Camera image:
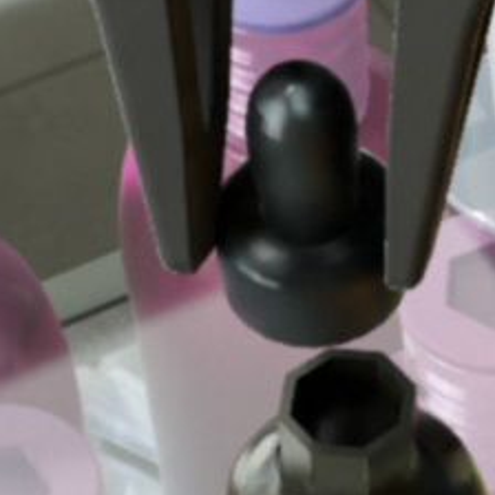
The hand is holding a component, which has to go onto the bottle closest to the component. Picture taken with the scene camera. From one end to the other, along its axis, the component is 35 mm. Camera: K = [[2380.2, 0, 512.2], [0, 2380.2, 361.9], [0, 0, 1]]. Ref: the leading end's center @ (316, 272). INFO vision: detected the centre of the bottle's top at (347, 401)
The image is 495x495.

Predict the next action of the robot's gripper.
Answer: Swing the component's upper end 6° away from the camera, pivoting on its leading end. Shift the component 2.6 mm right and 4.8 mm toward the camera. Then slide it straight on.

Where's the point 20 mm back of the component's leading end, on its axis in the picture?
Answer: (305, 169)

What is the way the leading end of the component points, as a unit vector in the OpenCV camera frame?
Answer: [-0.01, 0.52, 0.85]

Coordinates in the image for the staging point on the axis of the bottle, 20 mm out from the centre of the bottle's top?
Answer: (340, 296)

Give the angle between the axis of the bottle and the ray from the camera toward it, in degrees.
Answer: 37

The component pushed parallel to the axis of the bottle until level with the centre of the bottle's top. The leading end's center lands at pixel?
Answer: (323, 372)

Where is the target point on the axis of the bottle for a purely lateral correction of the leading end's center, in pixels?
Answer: (341, 302)

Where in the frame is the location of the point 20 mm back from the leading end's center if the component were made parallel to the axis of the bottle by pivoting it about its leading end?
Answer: (307, 154)
